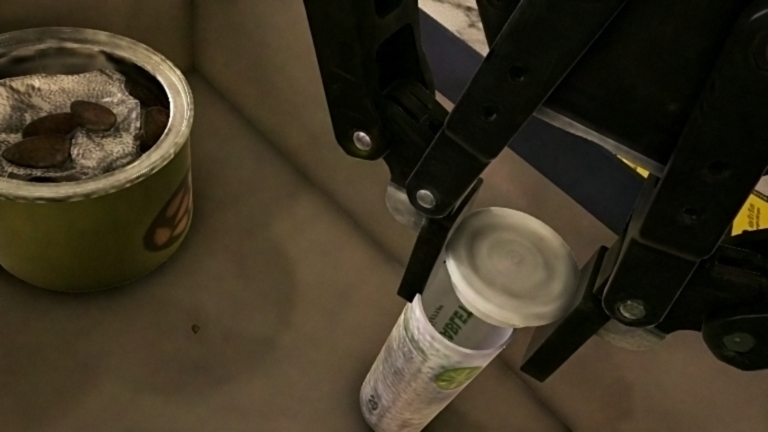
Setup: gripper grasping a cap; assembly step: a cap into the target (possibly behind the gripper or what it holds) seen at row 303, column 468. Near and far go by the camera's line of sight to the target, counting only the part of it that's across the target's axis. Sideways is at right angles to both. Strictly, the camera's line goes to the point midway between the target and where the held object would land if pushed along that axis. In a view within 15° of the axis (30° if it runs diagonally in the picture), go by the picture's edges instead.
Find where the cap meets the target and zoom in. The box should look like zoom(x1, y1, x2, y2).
zoom(350, 210, 570, 430)
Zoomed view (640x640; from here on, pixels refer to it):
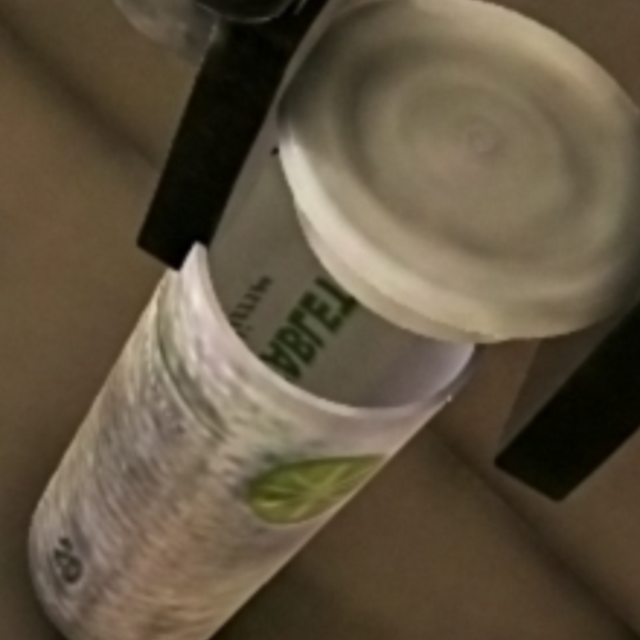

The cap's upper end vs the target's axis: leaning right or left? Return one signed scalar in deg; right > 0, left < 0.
-4

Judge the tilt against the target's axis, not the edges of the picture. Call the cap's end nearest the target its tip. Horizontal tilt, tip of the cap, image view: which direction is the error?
Right

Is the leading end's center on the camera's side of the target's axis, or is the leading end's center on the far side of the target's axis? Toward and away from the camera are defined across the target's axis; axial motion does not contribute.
Far side

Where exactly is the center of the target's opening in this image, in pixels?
(345, 271)

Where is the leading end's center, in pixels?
(436, 209)

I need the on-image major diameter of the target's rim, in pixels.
298 px

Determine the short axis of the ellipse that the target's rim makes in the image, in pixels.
232 px

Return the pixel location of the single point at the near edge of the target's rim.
(268, 369)

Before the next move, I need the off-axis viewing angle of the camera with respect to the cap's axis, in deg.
41°

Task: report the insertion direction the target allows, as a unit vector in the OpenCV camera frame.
[-0.23, 0.61, 0.76]

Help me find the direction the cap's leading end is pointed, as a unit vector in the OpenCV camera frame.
[-0.18, 0.64, 0.74]

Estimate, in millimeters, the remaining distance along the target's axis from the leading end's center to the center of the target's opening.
10 mm

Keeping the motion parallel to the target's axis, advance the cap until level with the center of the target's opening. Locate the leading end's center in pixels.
(394, 262)
